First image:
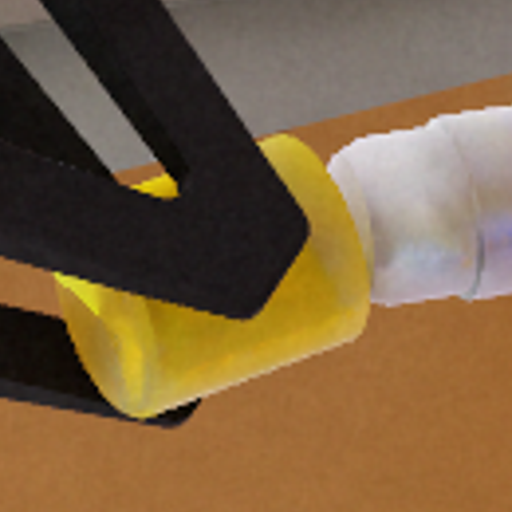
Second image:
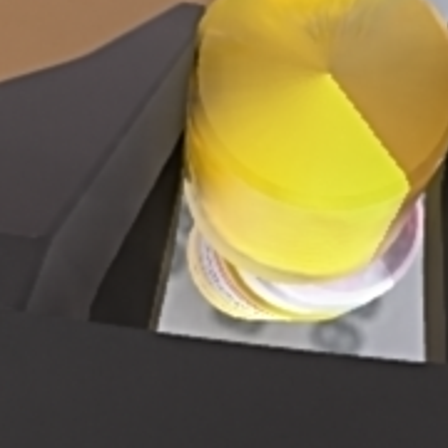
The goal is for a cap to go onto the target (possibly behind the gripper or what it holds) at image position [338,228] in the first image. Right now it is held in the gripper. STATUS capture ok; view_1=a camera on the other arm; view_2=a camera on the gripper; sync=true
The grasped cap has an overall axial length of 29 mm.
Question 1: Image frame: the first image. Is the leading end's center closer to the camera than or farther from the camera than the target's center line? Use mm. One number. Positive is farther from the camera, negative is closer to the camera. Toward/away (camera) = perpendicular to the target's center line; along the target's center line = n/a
-7
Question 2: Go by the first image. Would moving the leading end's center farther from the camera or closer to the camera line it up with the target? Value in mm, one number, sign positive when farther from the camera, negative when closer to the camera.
7
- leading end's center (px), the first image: (313, 237)
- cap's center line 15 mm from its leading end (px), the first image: (204, 277)
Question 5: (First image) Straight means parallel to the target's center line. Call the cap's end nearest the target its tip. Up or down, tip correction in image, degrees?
Down 9°
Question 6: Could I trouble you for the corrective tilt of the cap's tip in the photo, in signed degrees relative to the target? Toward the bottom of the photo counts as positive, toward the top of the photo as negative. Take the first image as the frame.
+9°
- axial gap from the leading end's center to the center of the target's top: 5 mm
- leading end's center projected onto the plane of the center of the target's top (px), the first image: (355, 230)
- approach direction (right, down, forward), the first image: [0.97, -0.14, 0.21]
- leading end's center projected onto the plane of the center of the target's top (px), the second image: (292, 179)
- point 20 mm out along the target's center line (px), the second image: (380, 198)
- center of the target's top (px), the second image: (345, 214)
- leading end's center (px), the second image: (299, 174)
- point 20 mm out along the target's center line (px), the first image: (181, 255)
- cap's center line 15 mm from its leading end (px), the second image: (313, 127)
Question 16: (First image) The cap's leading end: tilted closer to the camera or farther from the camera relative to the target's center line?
farther
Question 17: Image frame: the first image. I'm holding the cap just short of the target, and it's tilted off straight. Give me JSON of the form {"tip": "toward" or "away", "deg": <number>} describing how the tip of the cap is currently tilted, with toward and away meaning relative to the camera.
{"tip": "away", "deg": 9}
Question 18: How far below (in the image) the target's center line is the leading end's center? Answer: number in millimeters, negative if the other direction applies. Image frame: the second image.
-4
